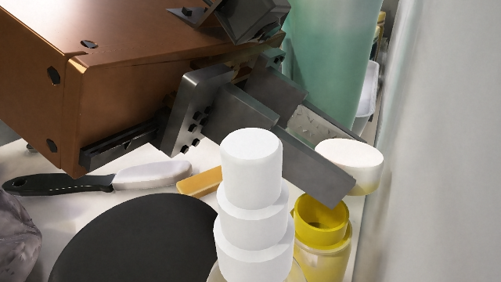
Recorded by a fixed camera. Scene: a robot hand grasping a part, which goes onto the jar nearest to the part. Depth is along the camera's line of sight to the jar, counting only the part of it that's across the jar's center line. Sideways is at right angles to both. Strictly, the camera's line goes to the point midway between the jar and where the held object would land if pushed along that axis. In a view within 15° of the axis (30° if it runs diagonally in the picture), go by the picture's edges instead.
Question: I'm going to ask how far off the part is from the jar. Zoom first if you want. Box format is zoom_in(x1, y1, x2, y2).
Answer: zoom_in(250, 110, 420, 280)
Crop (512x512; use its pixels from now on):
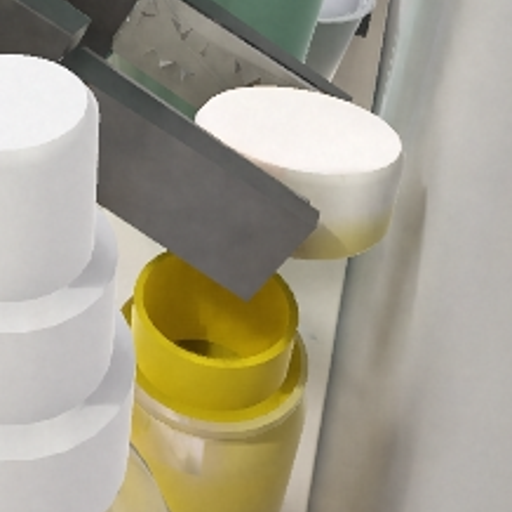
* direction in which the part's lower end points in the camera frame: [-0.04, 0.91, 0.42]
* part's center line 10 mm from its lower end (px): (294, 148)
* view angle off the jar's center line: 43.5°
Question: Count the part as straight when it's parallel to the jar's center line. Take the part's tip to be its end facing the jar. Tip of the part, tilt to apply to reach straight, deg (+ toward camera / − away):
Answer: -9.9°
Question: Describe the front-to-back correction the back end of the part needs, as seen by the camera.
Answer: Leaning toward the camera
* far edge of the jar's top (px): (226, 246)
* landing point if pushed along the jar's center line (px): (271, 263)
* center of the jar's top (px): (214, 301)
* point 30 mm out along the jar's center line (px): (237, 153)
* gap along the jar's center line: 13.2 mm
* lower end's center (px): (282, 204)
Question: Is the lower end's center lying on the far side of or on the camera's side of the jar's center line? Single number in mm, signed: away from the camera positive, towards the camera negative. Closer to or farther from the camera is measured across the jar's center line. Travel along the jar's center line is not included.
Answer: 11.2
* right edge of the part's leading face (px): (388, 226)
